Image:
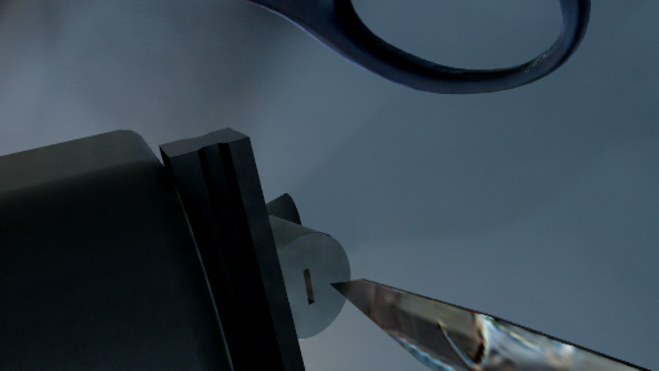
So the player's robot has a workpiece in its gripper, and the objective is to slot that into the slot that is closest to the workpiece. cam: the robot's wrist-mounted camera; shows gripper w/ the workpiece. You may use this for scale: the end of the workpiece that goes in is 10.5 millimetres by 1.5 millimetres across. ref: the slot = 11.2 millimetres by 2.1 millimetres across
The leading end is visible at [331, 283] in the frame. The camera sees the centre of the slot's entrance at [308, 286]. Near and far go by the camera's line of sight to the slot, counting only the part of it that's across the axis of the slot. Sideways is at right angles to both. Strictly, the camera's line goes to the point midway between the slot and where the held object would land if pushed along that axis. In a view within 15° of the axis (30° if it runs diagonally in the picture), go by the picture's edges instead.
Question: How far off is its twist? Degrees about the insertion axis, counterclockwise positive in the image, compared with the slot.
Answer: -14
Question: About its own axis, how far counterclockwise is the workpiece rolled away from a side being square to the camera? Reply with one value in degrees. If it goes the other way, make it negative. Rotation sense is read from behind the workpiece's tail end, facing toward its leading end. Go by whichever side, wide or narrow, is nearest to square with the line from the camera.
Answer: 26
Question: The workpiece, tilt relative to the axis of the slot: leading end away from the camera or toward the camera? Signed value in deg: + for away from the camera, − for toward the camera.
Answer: 9
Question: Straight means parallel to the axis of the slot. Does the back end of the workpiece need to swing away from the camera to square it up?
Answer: Yes
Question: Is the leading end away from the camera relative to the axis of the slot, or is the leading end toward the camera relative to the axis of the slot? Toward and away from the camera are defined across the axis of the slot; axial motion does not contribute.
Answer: Away
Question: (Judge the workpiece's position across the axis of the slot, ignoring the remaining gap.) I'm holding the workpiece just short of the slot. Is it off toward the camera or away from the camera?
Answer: It's off away from the camera.
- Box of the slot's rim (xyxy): [303, 267, 314, 305]
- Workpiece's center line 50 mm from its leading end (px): [438, 328]
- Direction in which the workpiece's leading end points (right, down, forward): [-0.50, -0.10, 0.86]
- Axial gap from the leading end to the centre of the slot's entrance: 4.8 mm
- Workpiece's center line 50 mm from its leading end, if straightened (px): [461, 337]
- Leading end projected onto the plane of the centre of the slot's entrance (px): [321, 278]
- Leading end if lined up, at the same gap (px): [318, 291]
